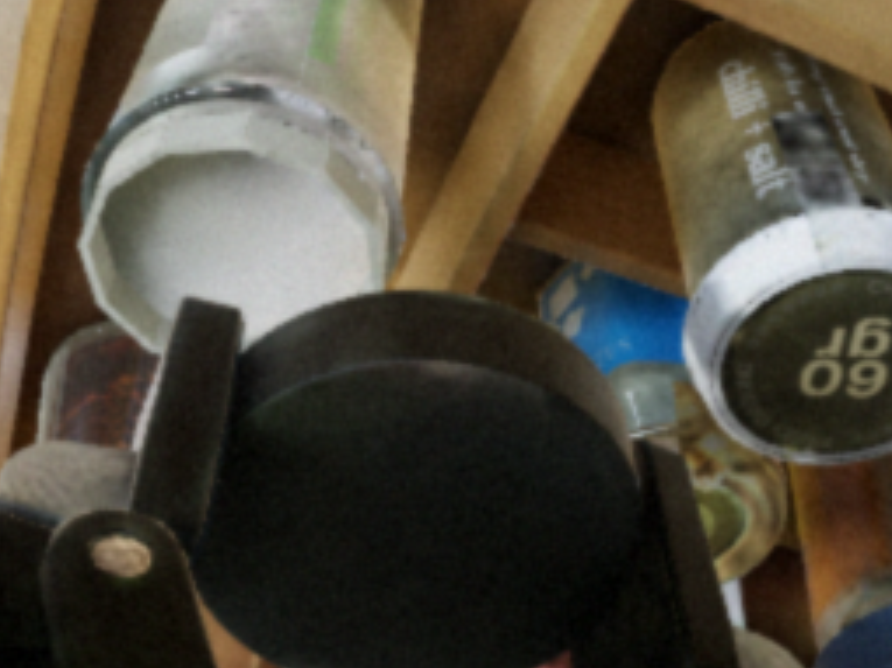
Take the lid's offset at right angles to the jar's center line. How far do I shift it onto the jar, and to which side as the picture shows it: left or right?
26.6 mm to the left
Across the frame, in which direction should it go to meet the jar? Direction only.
left
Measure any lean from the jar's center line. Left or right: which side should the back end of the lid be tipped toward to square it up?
Left
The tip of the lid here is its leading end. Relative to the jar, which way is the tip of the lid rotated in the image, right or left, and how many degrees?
Left, 3 degrees
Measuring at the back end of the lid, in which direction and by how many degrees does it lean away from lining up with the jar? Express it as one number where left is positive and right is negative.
-3°
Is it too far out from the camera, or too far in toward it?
Too far in toward the camera, 10.6 mm.
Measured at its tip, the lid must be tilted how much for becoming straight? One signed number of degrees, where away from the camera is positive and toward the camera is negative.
-8°
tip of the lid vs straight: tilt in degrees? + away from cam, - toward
+8°
